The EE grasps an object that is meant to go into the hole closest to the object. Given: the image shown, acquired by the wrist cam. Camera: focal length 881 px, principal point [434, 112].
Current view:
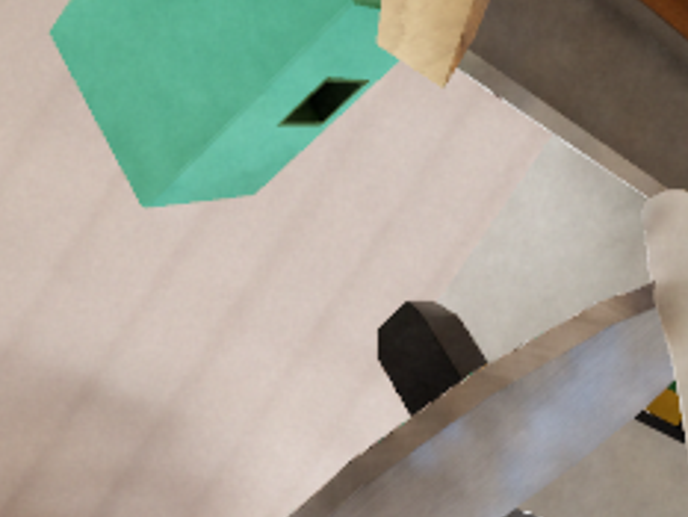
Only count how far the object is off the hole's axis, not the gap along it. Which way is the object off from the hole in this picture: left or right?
left
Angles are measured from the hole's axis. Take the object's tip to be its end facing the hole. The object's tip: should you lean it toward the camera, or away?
toward
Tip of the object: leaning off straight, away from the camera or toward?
Away
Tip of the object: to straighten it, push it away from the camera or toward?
Toward
